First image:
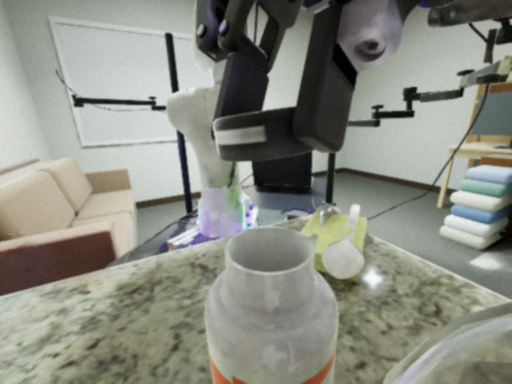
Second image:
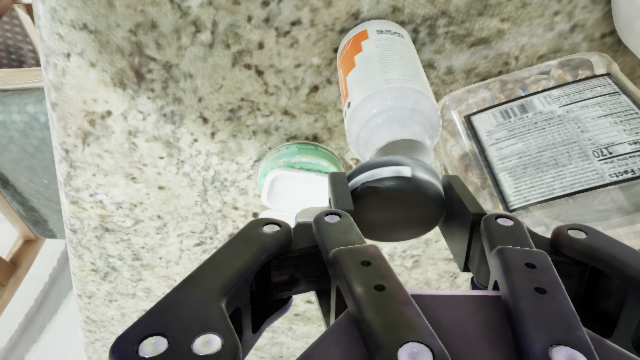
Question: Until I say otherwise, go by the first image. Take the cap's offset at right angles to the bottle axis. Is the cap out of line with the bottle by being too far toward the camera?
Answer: No

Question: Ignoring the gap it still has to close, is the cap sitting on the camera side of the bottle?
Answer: No

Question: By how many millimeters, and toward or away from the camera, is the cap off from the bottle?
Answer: 19.2 mm away from the camera.

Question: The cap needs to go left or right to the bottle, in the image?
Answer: Left

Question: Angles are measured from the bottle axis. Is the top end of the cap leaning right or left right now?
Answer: Left

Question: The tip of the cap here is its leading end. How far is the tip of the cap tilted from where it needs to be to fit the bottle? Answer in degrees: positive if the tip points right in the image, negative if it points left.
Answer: +5.7°
